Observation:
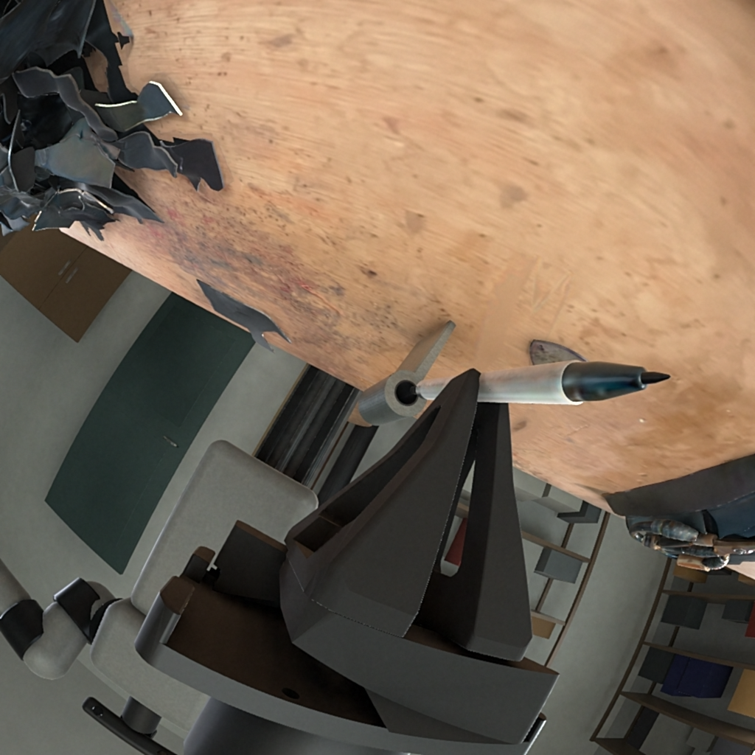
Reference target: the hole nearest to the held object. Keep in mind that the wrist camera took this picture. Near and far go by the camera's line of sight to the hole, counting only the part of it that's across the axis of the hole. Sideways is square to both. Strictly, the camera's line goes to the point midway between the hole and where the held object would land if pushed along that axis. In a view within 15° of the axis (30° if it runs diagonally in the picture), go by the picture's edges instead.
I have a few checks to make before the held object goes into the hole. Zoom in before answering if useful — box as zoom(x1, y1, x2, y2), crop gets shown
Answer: zoom(380, 330, 480, 430)
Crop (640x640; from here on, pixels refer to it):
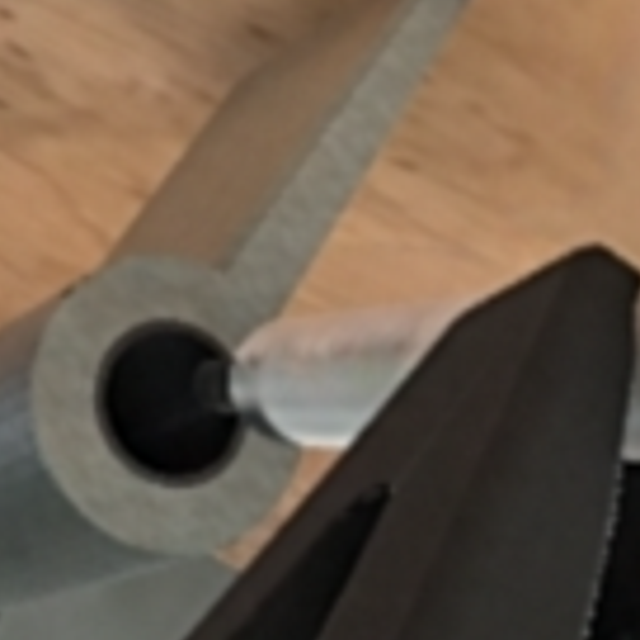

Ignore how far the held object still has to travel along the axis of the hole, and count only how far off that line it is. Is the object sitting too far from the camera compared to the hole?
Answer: Yes

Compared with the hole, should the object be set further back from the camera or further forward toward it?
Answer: Further forward

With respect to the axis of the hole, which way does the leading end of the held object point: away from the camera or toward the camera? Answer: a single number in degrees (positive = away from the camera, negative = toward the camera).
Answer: 12
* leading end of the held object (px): (214, 385)
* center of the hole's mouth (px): (172, 403)
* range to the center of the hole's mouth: 19.6 cm
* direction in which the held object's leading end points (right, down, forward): [-0.18, 0.04, 0.98]
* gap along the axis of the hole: 2 mm
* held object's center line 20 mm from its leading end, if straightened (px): (328, 334)
